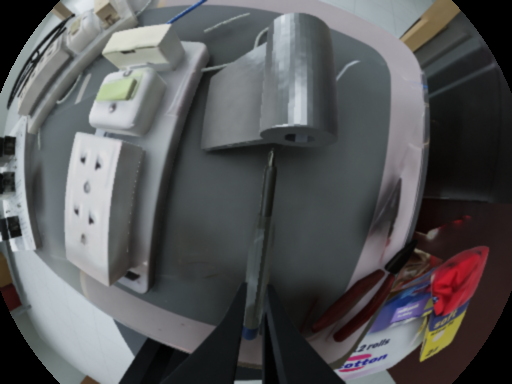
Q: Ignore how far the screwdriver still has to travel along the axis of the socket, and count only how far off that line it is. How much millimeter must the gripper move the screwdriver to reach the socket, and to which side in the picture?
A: 10.3 mm to the right
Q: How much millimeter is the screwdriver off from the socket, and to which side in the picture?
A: 10.3 mm to the left
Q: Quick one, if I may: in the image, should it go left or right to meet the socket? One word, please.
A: right
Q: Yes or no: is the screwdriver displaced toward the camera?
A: No
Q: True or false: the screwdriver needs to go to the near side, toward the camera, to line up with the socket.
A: True
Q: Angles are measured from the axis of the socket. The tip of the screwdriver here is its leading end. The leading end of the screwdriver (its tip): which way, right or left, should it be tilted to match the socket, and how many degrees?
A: Left, 2.6°
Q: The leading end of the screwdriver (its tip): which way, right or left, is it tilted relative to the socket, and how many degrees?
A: Right, 2.6°
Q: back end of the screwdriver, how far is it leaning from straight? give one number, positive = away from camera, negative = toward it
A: +10.8°
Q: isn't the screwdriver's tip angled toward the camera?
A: yes
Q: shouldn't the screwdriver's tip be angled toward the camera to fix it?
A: no
